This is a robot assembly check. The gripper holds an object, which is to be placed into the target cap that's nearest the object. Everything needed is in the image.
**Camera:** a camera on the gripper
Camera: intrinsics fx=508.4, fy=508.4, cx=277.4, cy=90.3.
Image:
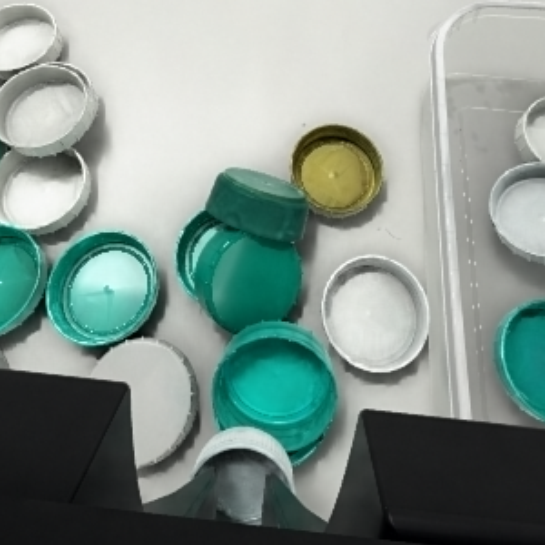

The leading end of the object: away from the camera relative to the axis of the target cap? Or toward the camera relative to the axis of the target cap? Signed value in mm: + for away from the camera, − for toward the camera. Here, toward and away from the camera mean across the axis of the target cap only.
+2.4
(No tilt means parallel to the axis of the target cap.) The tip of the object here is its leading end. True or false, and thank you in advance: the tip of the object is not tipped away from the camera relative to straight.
False
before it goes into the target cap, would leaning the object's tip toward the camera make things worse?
no
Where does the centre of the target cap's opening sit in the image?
[273, 395]
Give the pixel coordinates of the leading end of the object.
[244, 472]
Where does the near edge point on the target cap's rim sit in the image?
[280, 339]
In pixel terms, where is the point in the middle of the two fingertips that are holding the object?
[243, 486]
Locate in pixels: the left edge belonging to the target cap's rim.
[213, 386]
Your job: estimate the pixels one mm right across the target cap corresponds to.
3.1
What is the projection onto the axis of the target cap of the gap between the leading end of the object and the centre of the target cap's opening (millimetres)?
27.3 mm
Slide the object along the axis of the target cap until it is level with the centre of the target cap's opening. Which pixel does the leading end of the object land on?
[254, 399]
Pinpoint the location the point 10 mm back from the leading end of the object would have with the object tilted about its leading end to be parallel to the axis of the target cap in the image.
[239, 506]
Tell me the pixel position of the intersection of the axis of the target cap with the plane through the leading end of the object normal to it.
[267, 467]
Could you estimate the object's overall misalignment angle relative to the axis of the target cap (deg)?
8°
